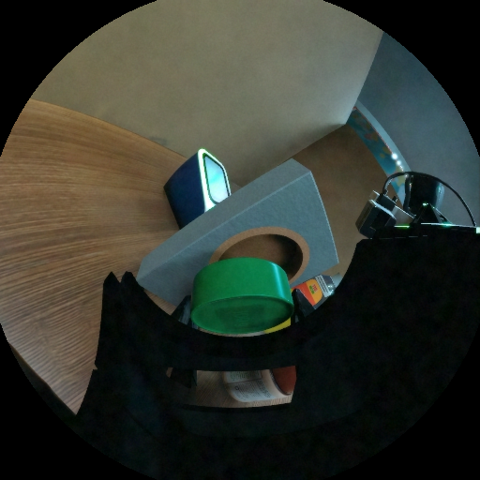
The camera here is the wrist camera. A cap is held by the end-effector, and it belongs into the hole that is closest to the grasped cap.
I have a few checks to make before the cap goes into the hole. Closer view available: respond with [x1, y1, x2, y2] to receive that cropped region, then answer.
[120, 160, 330, 370]
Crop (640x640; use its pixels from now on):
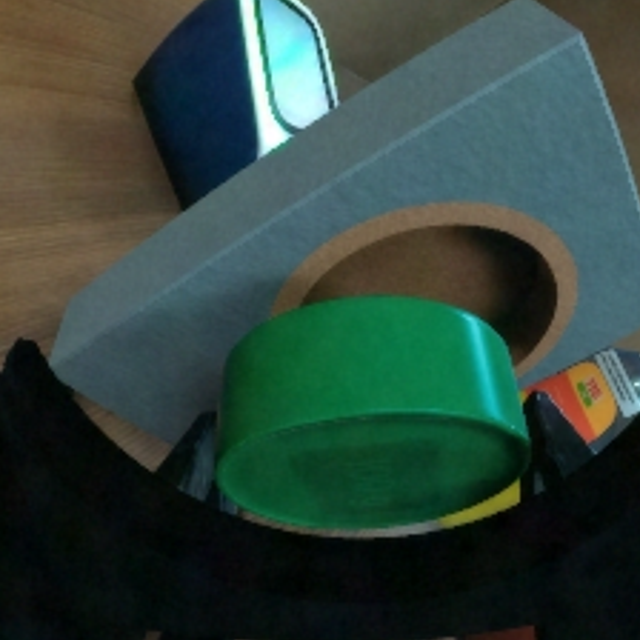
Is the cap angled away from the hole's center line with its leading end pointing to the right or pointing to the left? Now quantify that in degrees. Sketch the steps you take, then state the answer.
Leading end at [366, 390]
20 mm back along its center line: [372, 469]
If it were straight, that would be at [378, 467]
The difference has a component of 6.0 px to the left
At about 4.76 px/mm, that's 6.0 / 4.76 = 1.3 mm
Its tail end leans asin(1.3 / 20) = 4° that way, so its leading end points to the right
Final answer: 4 degrees right
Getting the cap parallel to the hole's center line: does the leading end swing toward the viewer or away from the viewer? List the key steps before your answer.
Leading end at [366, 390]
20 mm back along its center line: [372, 469]
If it were straight, that would be at [378, 467]
The difference has a component of 1.8 px away from the viewer
At about 2.04 px/mm, that's 1.8 / 2.04 = 0.9 mm
Its tail end leans asin(0.9 / 20) = 3° that way, so its leading end points toward the viewer
Final answer: away
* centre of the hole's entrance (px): [429, 332]
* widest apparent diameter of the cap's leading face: 289 px
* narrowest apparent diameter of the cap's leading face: 154 px
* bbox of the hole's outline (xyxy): [292, 224, 557, 407]
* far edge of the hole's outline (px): [438, 402]
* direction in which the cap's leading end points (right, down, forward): [-0.06, -0.68, 0.73]
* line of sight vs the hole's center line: 51 degrees
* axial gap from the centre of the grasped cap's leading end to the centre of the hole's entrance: 14.6 mm
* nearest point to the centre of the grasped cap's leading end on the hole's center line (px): [441, 379]
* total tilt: 4 degrees
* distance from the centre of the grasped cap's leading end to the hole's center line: 17.6 mm
